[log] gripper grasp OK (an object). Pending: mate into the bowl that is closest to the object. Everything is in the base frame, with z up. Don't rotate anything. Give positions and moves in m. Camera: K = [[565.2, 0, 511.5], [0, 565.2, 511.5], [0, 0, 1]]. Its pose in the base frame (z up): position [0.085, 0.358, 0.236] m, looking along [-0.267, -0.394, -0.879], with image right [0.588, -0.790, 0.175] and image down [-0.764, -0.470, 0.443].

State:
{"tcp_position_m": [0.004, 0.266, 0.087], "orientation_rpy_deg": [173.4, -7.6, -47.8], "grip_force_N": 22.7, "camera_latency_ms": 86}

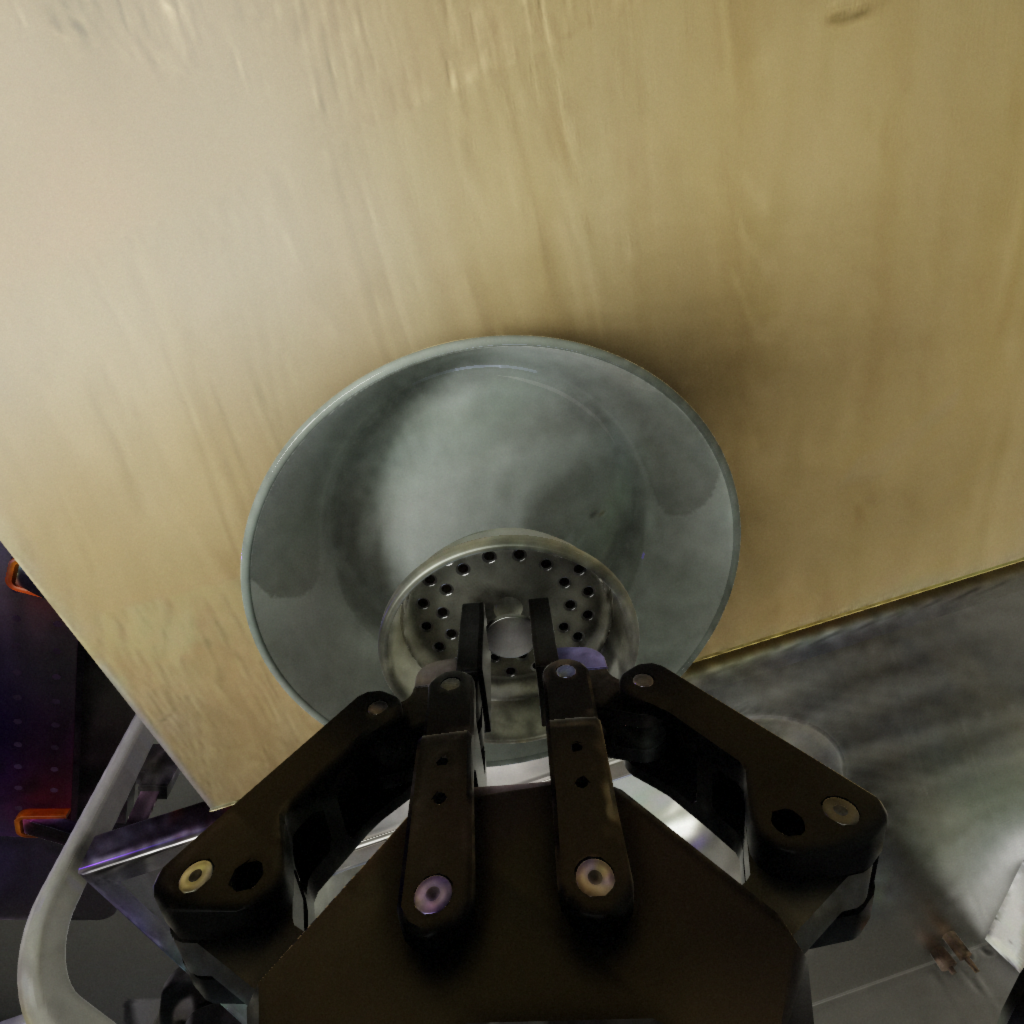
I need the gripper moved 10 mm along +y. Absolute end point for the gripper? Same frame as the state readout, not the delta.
[0.004, 0.276, 0.087]
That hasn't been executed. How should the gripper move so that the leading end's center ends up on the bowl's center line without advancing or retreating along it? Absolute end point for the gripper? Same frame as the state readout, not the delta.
[0.006, 0.265, 0.087]
